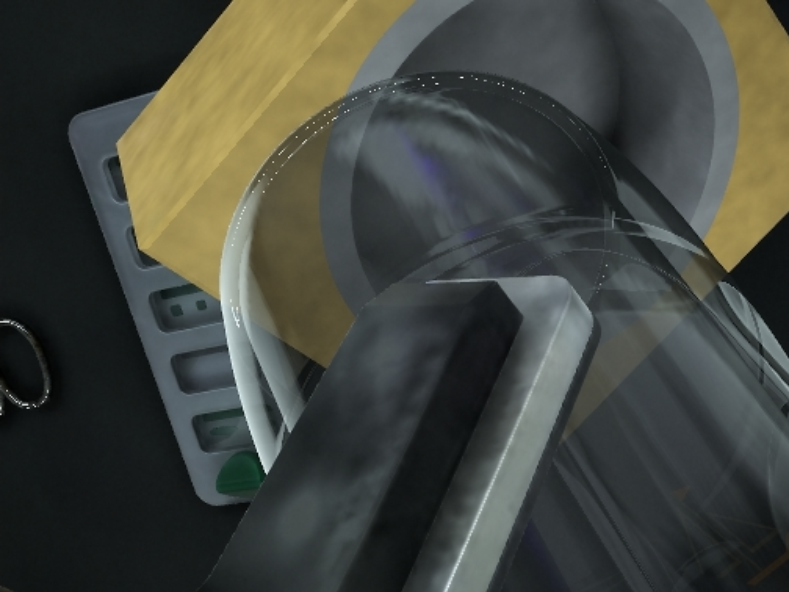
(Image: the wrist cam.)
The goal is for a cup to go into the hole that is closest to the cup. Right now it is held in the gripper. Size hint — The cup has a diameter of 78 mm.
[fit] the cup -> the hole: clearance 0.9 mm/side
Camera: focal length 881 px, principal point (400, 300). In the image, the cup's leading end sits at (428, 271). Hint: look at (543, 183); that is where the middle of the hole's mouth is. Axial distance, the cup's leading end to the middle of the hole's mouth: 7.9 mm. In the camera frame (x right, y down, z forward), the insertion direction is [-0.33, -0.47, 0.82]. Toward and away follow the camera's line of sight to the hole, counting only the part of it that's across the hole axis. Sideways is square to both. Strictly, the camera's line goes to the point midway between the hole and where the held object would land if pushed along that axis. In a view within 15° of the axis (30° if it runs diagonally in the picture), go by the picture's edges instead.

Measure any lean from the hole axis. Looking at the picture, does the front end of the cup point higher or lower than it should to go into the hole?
higher
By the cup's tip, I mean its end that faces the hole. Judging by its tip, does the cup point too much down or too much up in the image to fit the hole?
up
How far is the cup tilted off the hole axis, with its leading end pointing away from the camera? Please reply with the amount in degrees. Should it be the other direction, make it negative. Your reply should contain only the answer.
2
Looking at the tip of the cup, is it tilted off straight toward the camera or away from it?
Away
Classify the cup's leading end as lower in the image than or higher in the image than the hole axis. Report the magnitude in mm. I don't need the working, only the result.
Lower, 27.5 mm
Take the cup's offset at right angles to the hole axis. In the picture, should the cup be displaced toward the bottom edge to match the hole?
No
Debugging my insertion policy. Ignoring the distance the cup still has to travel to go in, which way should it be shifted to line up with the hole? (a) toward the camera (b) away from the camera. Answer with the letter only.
b
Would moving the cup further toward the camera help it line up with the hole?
No
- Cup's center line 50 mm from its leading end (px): (527, 439)
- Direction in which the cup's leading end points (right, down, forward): [-0.26, -0.51, 0.82]
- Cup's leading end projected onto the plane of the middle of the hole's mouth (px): (413, 253)
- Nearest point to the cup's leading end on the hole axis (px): (562, 198)
